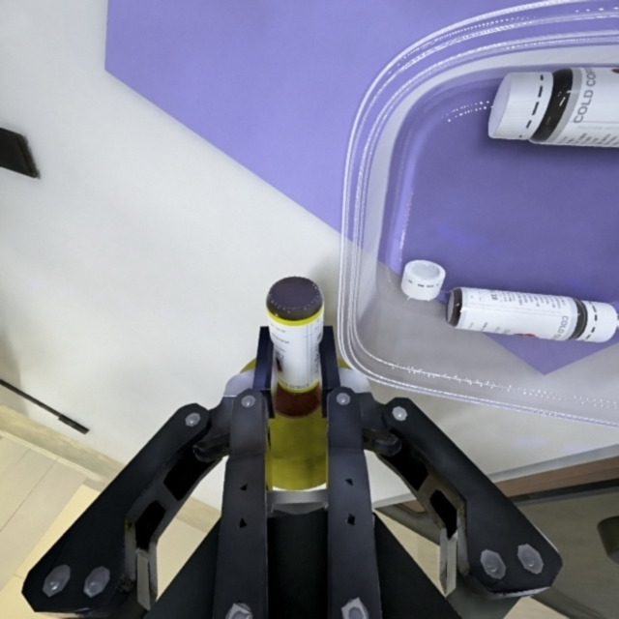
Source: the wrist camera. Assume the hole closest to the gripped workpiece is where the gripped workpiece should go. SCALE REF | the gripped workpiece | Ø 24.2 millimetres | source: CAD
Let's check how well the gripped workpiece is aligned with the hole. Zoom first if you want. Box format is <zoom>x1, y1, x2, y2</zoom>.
<zoom>150, 260, 370, 480</zoom>
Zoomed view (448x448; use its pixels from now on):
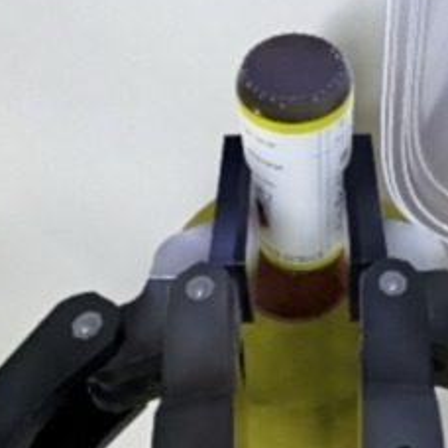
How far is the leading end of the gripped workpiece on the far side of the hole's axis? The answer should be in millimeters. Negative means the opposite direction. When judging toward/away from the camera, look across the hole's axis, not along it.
2.2
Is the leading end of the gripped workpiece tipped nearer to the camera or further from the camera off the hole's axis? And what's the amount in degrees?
6° further
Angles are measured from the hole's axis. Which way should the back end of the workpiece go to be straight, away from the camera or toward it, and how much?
Away from the camera, 6 degrees.
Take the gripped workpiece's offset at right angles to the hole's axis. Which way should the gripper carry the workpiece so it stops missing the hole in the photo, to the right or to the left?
It should carry it to the left.
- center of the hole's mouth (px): (295, 270)
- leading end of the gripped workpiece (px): (303, 251)
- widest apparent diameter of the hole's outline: 106 px
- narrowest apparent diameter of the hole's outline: 90 px
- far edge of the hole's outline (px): (294, 228)
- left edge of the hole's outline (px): (242, 274)
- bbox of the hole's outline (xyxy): [242, 228, 348, 318]
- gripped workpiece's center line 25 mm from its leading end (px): (300, 198)
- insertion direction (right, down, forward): [0.01, 0.77, 0.64]
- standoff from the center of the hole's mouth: 5.8 mm
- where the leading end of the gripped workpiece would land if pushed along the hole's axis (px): (303, 263)
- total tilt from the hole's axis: 6°
